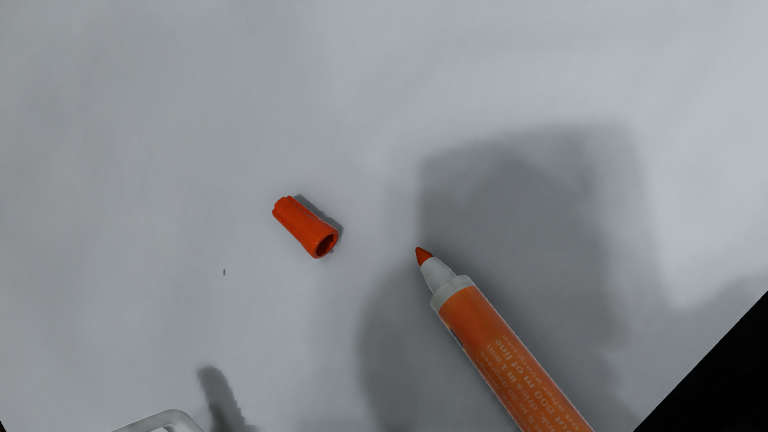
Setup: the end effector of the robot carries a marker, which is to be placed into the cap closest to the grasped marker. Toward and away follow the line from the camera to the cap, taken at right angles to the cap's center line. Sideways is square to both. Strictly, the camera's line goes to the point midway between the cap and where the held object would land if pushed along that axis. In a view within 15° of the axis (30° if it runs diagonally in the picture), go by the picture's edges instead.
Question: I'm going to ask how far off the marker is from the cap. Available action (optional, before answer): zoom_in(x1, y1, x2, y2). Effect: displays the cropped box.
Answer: zoom_in(280, 90, 530, 340)
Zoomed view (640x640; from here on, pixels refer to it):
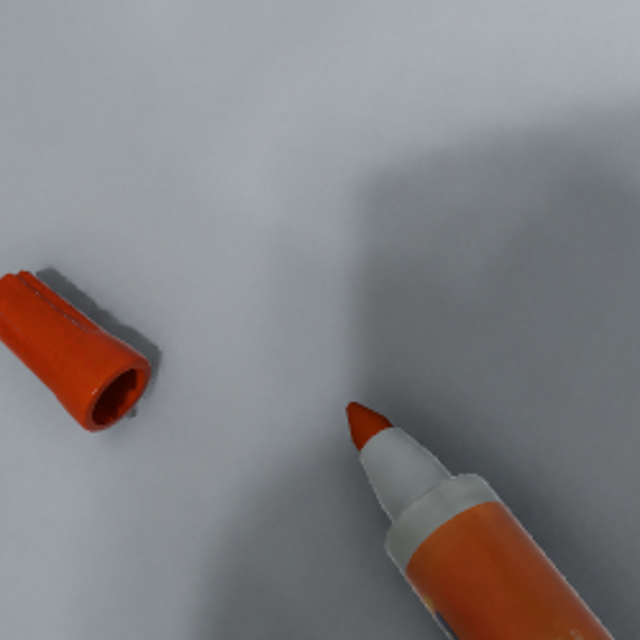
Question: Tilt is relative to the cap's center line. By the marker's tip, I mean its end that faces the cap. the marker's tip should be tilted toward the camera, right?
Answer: yes
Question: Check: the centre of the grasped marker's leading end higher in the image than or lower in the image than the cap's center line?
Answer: Higher
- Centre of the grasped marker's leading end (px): (348, 403)
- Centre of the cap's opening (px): (118, 396)
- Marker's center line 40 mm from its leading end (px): (517, 622)
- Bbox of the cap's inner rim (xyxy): [92, 368, 144, 424]
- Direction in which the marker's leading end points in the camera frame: [-0.49, -0.65, 0.58]
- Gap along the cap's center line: 3.11 cm
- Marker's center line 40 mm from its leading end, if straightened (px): (574, 584)
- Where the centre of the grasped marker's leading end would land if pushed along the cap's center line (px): (198, 282)
